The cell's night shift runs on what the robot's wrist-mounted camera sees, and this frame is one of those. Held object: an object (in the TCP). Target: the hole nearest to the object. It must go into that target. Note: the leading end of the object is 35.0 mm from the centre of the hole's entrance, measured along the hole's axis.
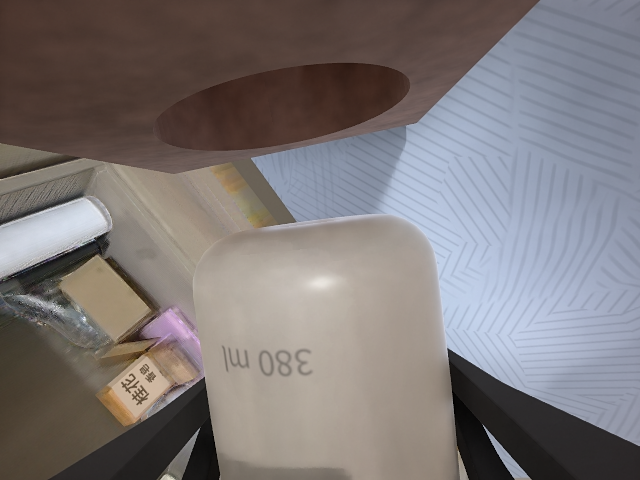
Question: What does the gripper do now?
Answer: Swing the object's back end 4° right, pivoting on its leading end. Shift the object 7.8 mm away from the camera. Then slide it straight in.
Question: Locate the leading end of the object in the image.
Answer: [308, 222]
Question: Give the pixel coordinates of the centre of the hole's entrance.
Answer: [285, 119]
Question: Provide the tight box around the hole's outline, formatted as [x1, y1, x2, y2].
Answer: [153, 63, 410, 150]
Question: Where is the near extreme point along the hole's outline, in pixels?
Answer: [275, 69]
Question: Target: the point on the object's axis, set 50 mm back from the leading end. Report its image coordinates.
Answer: [328, 370]
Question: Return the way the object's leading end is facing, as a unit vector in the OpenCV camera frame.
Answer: [-0.13, -0.99, -0.09]
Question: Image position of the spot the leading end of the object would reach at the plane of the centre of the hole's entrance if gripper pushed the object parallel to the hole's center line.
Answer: [286, 112]
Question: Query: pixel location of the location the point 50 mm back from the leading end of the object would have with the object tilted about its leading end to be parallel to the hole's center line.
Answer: [337, 368]
